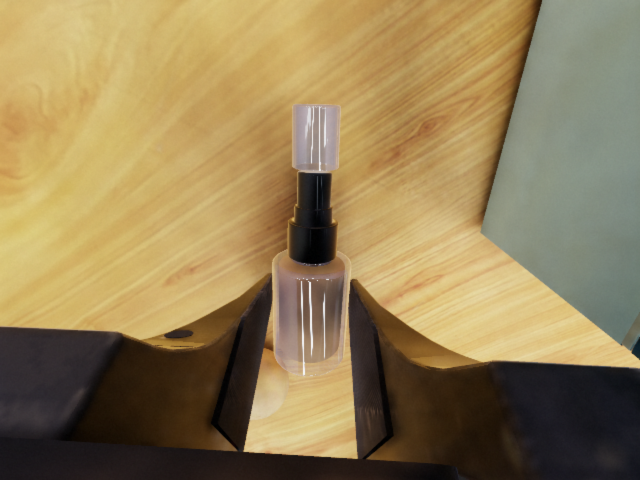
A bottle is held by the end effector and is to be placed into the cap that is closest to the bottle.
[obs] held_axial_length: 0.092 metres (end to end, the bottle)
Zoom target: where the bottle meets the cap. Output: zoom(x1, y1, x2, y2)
zoom(230, 150, 400, 320)
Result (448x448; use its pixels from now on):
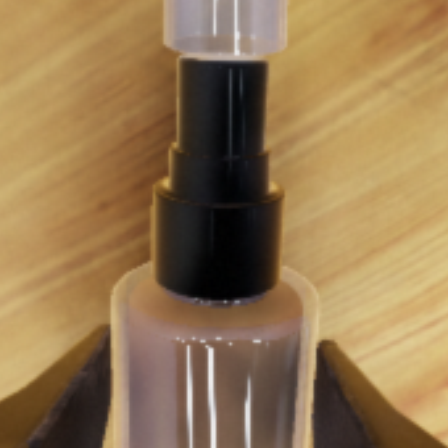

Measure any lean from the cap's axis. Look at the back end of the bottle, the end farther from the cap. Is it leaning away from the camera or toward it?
Toward it

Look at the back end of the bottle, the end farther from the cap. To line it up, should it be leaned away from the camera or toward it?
Away

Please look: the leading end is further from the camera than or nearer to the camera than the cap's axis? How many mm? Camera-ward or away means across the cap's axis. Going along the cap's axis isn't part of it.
Can't tell exactly from this view: probably between 6.0 mm nearer and 4.0 mm further. A closer look or another angle would help.
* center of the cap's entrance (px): (225, 44)
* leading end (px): (223, 56)
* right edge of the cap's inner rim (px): (280, 46)
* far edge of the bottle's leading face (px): (223, 51)
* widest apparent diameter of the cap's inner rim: 110 px
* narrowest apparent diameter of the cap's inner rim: 20 px
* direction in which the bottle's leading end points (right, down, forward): [0.04, -0.94, -0.33]
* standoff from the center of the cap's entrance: 1.4 mm
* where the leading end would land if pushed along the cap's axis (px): (223, 47)
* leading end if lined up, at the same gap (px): (225, 53)
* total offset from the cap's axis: 2.0 mm
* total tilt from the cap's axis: 5°
